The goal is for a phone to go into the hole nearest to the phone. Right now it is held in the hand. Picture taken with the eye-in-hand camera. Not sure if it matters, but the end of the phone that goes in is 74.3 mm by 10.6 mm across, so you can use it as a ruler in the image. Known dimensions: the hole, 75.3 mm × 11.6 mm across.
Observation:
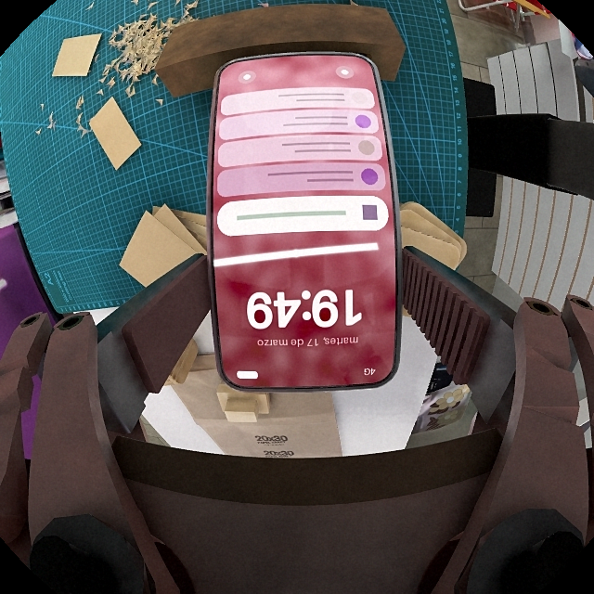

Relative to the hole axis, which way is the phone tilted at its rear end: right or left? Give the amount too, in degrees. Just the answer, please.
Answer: Right, 1.0 degrees
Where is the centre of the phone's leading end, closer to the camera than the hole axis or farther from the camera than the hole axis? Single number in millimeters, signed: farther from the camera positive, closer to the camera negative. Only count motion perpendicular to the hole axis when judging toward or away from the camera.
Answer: -8.9
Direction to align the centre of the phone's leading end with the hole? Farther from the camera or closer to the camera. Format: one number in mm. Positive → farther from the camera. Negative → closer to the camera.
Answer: 8.9
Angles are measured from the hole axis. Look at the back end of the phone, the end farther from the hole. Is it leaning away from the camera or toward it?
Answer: Away
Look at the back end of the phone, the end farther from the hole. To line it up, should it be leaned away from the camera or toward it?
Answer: Toward it
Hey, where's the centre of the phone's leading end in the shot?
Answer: (295, 57)
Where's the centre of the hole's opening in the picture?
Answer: (298, 60)
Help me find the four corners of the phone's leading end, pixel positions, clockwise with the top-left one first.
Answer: (227, 58), (363, 52), (359, 65), (233, 71)
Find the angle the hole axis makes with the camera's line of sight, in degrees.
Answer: 37.0 degrees
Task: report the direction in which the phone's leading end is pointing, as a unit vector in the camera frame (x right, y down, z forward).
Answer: [-0.04, -0.99, -0.12]
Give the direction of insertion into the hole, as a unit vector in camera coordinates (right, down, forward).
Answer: [-0.02, -1.00, 0.03]
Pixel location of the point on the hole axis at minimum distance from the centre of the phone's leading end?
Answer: (298, 70)
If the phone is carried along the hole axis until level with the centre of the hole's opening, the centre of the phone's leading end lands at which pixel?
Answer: (295, 47)
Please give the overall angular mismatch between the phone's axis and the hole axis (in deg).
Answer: 8.2 degrees
